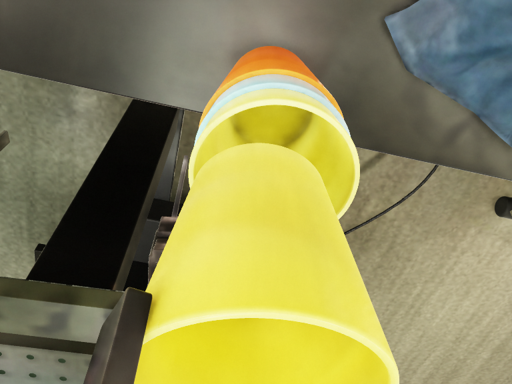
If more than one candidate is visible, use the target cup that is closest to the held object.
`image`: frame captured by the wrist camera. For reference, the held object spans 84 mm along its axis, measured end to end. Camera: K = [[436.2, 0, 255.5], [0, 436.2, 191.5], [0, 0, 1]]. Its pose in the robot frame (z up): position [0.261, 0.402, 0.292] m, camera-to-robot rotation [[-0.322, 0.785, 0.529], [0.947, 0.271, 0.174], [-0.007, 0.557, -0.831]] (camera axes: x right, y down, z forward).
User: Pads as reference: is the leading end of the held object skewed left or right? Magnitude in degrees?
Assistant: 0°
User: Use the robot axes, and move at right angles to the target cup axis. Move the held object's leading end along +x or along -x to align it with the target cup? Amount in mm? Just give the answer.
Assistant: +x, 0.6 mm
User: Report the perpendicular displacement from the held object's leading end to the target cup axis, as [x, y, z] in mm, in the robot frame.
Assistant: [0.6, 7.7, 0.0]
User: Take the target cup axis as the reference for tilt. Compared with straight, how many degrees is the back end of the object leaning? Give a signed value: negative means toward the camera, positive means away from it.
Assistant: +7°
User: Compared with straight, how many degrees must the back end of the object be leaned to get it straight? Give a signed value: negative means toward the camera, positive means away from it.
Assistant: -7°
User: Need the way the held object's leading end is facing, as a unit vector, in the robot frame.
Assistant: [-0.12, -0.03, -0.99]
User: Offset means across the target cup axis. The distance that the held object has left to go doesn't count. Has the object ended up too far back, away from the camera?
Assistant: No
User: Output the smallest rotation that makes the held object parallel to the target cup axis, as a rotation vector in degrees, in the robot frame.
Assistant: [2, -7, 0]
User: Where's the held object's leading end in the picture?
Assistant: (258, 195)
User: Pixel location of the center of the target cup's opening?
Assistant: (273, 180)
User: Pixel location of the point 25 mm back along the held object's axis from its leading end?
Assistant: (257, 238)
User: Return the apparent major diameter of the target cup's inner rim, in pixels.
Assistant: 162 px
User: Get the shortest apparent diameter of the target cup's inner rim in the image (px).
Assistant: 136 px
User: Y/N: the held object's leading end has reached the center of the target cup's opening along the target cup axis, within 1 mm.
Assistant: No
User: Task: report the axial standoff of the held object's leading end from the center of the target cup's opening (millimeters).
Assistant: 16.3 mm
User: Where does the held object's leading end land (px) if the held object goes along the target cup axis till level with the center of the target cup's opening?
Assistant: (258, 175)
